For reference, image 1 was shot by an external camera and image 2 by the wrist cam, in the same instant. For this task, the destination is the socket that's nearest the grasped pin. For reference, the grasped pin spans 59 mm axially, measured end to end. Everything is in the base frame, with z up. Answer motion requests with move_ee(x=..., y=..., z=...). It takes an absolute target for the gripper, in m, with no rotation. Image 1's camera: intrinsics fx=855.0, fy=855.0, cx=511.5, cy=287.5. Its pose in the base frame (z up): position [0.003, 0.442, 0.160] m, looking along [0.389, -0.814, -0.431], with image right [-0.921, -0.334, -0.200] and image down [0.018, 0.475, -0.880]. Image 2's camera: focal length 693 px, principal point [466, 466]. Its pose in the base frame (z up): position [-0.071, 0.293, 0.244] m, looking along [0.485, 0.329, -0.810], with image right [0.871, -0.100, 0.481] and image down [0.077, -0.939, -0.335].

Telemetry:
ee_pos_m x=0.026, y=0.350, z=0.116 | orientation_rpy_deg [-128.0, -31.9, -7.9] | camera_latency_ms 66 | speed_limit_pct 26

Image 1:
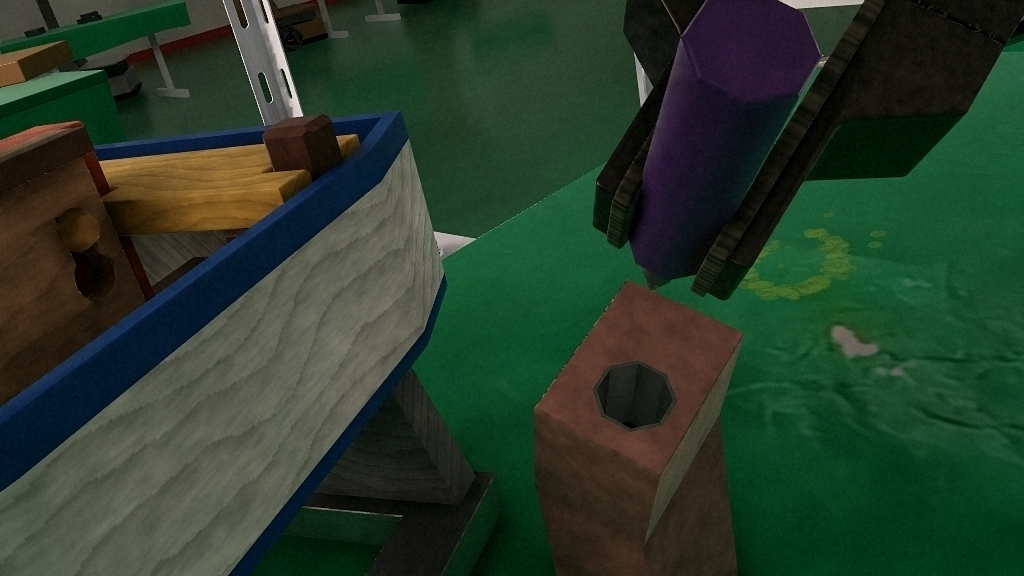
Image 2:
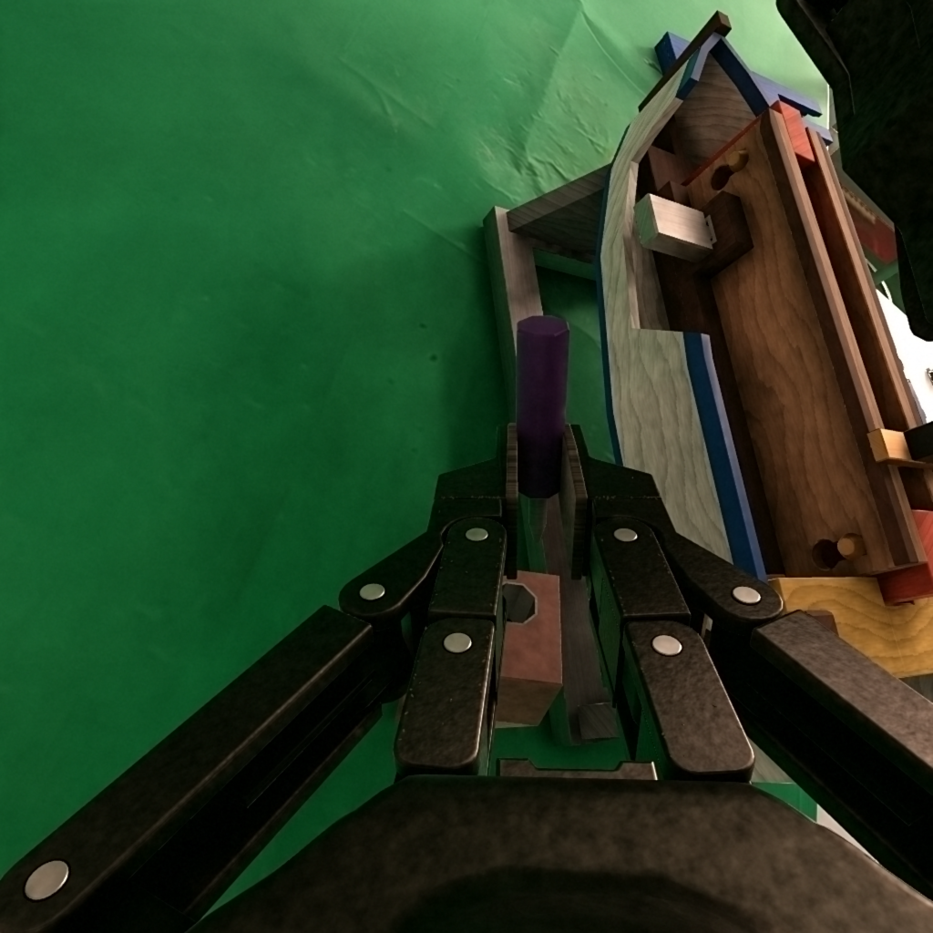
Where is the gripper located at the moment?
x=0.026, y=0.350, z=0.116

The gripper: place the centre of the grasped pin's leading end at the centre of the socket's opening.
move_ee(x=0.035, y=0.339, z=0.088)
